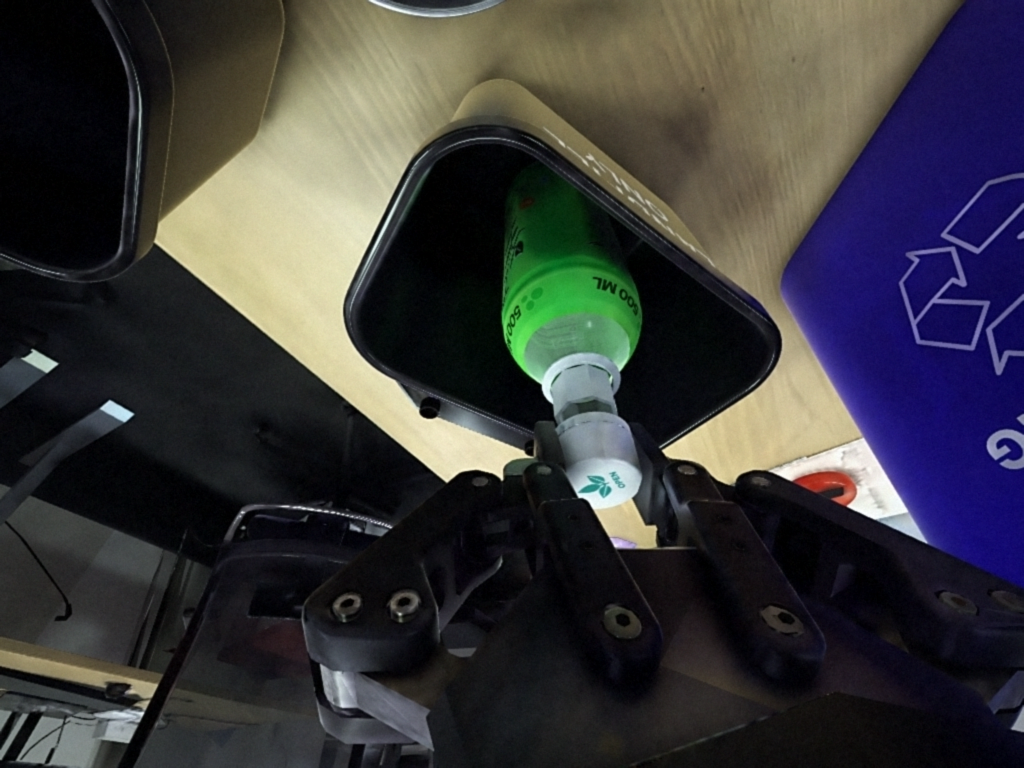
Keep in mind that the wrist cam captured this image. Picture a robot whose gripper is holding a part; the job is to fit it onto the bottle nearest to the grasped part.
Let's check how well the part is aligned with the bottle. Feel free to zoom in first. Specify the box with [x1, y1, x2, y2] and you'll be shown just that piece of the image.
[510, 350, 690, 530]
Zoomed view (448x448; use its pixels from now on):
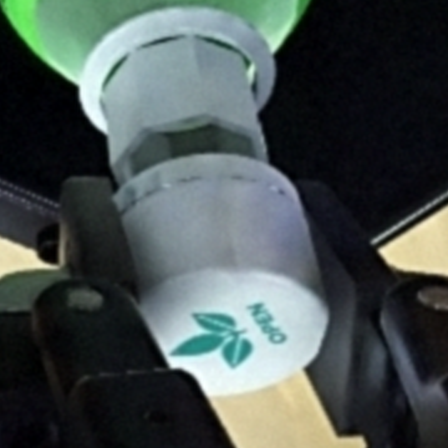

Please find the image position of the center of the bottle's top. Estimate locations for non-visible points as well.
(191, 170)

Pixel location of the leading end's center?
(199, 221)

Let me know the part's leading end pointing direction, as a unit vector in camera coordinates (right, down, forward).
[-0.01, -0.67, 0.75]

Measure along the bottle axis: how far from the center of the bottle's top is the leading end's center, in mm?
7.7 mm

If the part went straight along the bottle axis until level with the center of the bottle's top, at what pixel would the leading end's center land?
(193, 182)

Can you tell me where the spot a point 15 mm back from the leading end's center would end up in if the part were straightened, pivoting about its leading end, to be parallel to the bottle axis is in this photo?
(213, 306)

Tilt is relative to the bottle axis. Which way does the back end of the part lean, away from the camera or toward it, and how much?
Toward the camera, 2 degrees.

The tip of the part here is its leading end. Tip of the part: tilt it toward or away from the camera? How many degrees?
Toward, 2°

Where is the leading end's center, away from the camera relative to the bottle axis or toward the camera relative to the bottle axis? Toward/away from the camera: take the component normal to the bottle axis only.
Away

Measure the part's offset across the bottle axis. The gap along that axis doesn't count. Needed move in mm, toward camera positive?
2.9 mm
